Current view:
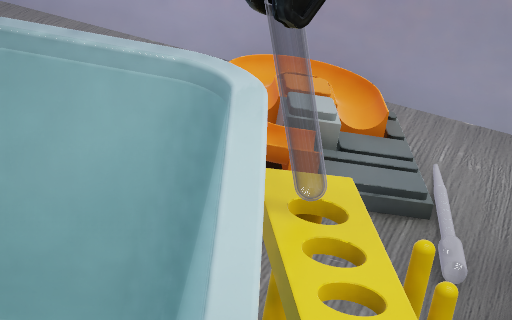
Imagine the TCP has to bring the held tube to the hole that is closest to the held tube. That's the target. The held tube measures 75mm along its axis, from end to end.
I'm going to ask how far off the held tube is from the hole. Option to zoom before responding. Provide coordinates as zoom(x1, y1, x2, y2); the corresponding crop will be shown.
zoom(220, 90, 400, 270)
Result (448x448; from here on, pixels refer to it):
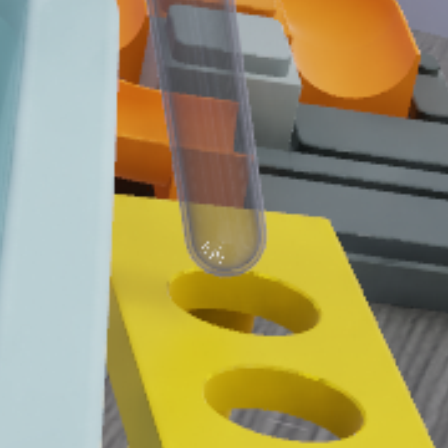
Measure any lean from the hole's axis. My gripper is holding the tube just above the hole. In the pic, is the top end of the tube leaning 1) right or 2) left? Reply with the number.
2
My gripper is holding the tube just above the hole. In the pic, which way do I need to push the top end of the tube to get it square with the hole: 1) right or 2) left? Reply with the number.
1
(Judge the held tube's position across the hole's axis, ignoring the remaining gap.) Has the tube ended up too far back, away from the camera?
No
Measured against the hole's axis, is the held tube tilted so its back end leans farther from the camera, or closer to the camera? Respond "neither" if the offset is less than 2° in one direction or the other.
Closer
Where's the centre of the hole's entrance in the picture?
[244, 300]
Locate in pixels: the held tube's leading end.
[231, 271]
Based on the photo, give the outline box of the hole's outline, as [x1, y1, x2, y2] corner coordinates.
[168, 267, 319, 334]
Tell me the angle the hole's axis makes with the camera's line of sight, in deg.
67°
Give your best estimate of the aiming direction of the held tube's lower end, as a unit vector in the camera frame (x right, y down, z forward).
[0.15, 0.88, 0.45]
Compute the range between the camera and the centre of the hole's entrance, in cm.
48.6 cm
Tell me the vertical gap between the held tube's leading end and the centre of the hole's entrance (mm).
5.4 mm
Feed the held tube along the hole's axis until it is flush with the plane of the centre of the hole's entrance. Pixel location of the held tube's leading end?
[224, 306]
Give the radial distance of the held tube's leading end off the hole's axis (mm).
4.3 mm
